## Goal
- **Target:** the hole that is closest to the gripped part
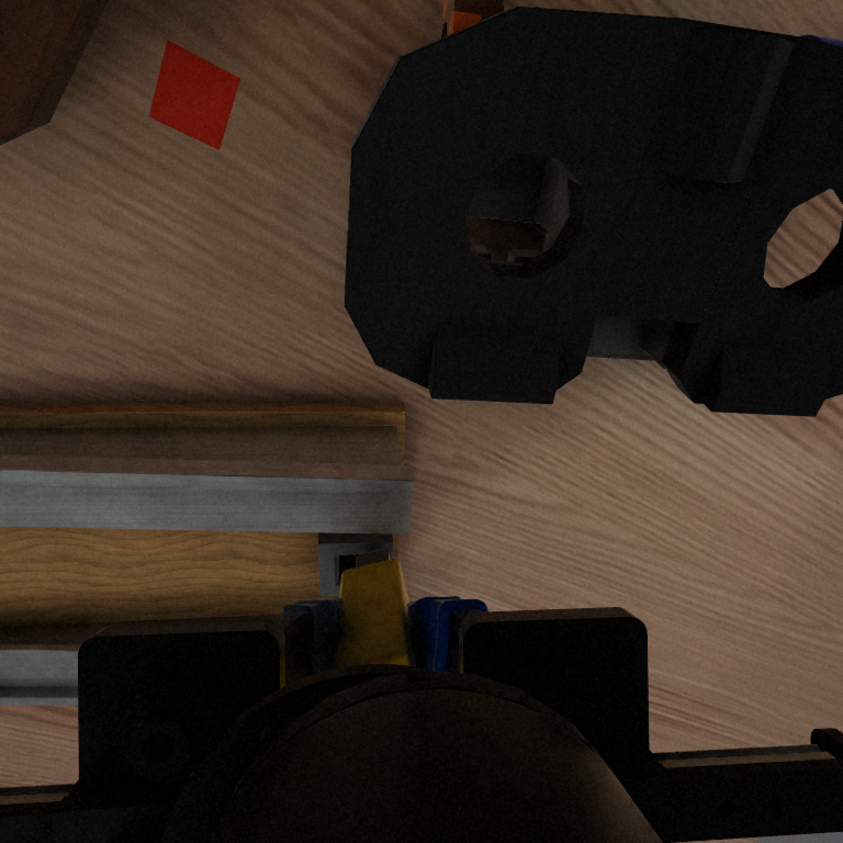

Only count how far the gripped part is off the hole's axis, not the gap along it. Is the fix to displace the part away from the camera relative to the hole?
Yes
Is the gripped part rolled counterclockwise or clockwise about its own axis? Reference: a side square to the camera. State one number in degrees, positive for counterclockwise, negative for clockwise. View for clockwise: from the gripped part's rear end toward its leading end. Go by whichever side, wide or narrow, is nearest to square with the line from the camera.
+11
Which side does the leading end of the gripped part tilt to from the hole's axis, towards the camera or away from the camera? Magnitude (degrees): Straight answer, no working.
Away, 18°
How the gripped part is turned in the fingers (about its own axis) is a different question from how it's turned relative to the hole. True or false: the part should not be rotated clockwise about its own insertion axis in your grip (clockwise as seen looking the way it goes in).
False
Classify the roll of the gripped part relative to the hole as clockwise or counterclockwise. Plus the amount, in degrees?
Counterclockwise, 14°
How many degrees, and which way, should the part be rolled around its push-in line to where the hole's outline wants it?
14° clockwise.
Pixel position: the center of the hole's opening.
(355, 570)
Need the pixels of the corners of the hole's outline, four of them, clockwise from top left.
(335, 556), (375, 555), (375, 583), (336, 584)
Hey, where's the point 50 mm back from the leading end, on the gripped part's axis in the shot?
(377, 643)
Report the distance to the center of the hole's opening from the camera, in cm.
23.3 cm
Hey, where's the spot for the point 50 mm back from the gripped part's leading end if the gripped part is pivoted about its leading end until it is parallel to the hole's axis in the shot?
(382, 684)
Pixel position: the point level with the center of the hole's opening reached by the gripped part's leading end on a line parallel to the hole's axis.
(374, 554)
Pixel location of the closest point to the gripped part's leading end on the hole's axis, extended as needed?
(355, 578)
